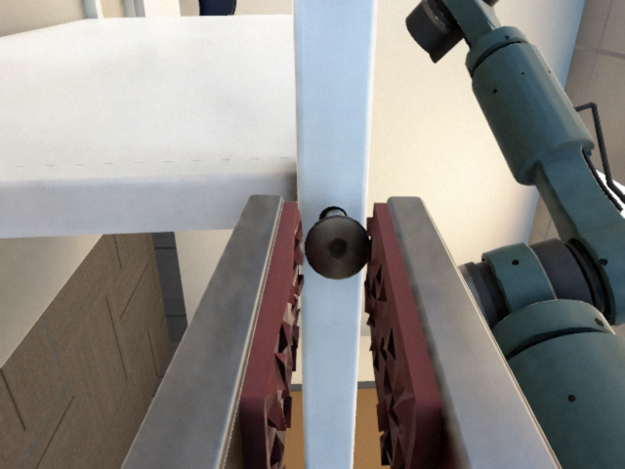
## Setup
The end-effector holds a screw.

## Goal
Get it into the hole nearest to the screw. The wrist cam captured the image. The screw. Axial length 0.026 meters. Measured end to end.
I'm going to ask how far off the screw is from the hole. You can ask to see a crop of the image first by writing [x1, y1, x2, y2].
[250, 170, 440, 360]
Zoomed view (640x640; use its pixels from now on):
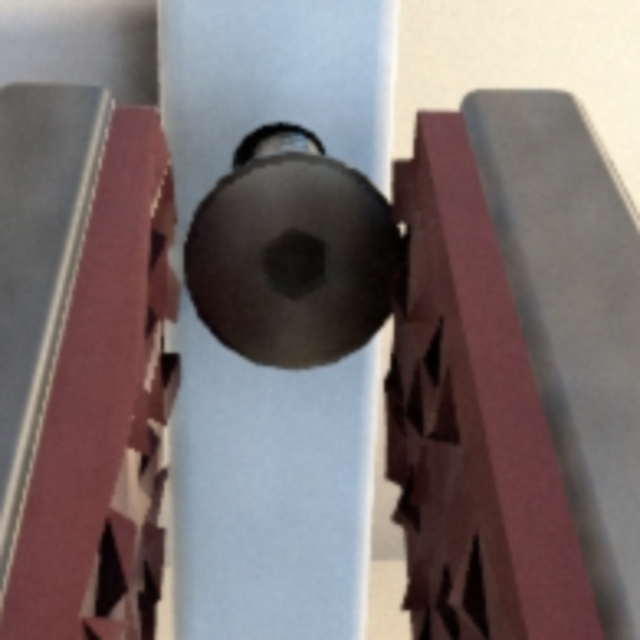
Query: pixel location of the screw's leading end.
(285, 168)
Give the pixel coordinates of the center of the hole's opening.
(279, 166)
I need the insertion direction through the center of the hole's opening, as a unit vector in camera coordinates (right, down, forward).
[-0.05, -0.49, 0.87]
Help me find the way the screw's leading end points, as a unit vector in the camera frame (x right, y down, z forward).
[0.03, -0.20, 0.98]
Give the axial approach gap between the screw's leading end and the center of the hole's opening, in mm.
5.4 mm
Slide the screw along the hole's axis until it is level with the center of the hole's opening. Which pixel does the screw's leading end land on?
(277, 130)
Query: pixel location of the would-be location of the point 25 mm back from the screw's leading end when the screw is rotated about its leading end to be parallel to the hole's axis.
(335, 408)
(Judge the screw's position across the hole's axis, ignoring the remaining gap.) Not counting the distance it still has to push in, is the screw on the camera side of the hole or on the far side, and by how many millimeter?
On the camera side, 2.6 mm.
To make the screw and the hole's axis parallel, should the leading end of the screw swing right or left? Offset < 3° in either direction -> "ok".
ok
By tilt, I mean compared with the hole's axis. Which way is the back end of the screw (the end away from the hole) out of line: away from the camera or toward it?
Toward it
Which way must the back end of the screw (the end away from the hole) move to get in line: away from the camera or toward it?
Away from the camera
